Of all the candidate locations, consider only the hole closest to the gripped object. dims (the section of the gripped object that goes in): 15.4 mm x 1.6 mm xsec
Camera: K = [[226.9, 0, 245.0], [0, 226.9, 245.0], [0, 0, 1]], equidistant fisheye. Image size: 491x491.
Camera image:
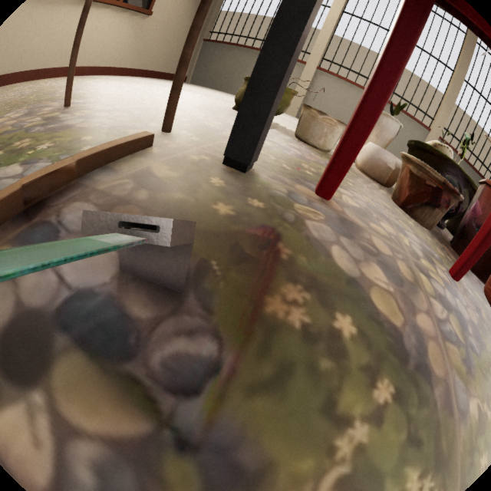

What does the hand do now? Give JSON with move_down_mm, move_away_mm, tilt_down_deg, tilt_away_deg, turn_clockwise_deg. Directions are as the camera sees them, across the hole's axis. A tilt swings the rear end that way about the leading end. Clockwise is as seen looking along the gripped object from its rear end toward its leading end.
{"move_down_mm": -4.0, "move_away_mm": -1.3, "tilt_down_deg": -3, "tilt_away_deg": -2, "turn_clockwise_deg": -2}
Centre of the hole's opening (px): (137, 226)
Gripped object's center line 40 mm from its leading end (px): (39, 253)
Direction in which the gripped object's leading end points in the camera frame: [0.10, -0.12, 0.99]
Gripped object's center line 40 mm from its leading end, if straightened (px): (41, 245)
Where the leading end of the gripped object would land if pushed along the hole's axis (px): (135, 237)
